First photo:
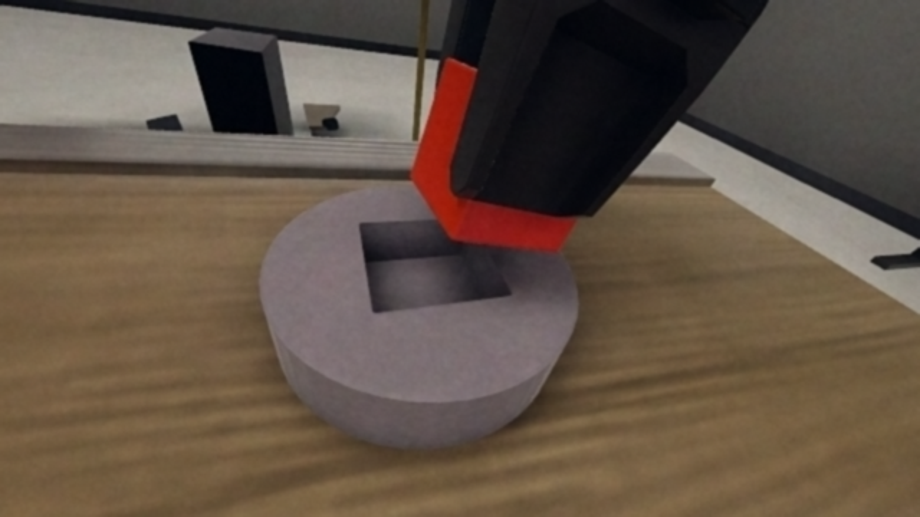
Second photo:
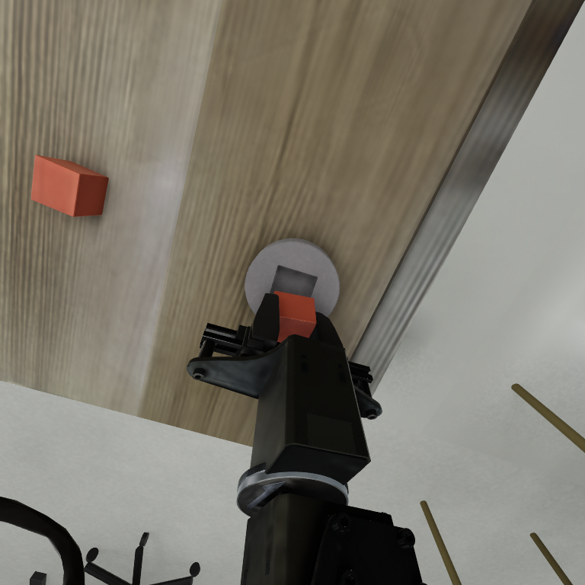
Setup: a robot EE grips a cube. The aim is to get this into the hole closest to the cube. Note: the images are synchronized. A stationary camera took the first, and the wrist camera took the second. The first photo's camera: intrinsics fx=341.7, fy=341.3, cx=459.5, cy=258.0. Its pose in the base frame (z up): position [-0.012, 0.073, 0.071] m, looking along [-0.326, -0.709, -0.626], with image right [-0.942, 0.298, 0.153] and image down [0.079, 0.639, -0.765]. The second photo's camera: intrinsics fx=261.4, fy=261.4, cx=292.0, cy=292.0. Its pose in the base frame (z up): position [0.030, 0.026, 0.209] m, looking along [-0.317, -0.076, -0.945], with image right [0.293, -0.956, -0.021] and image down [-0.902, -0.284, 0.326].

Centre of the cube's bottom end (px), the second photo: [290, 309]
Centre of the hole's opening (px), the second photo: [292, 289]

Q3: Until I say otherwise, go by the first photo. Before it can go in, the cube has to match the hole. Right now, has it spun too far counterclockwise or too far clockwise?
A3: counterclockwise

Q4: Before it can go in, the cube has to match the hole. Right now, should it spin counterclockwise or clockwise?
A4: clockwise
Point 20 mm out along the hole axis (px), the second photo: [291, 298]
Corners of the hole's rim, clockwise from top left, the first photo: [358, 222], [469, 218], [513, 295], [372, 313]

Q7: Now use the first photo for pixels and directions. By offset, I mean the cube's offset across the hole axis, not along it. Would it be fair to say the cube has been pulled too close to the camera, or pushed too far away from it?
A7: pushed

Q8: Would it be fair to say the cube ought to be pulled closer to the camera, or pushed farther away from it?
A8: pulled
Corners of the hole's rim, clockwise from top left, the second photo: [278, 264], [318, 277], [305, 312], [267, 301]
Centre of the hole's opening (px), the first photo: [430, 256]
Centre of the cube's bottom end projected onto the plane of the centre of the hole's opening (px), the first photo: [473, 246]

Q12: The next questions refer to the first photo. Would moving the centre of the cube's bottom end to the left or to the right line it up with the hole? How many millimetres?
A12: Left, 10.2 mm

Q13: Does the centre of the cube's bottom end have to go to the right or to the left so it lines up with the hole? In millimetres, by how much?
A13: Left, 10.2 mm
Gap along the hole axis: 9.9 mm
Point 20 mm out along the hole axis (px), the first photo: [439, 181]
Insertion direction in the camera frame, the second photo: [0.02, -0.33, 0.95]
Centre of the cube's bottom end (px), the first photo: [480, 214]

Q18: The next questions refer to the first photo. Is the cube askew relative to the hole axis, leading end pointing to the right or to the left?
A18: Left

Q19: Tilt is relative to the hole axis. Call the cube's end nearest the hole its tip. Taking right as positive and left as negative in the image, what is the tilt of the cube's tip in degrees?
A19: -11°
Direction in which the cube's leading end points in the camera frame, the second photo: [0.02, -0.56, 0.83]
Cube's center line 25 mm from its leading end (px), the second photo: [289, 332]
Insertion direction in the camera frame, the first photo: [-0.15, 0.76, 0.63]

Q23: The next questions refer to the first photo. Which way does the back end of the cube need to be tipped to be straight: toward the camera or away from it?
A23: The back end needs to be tipped toward the camera.

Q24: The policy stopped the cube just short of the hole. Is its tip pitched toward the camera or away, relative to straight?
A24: Its tip is pitched toward the camera.
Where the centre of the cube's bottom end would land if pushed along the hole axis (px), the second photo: [290, 304]

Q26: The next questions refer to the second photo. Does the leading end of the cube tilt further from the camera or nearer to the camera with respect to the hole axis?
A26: Nearer
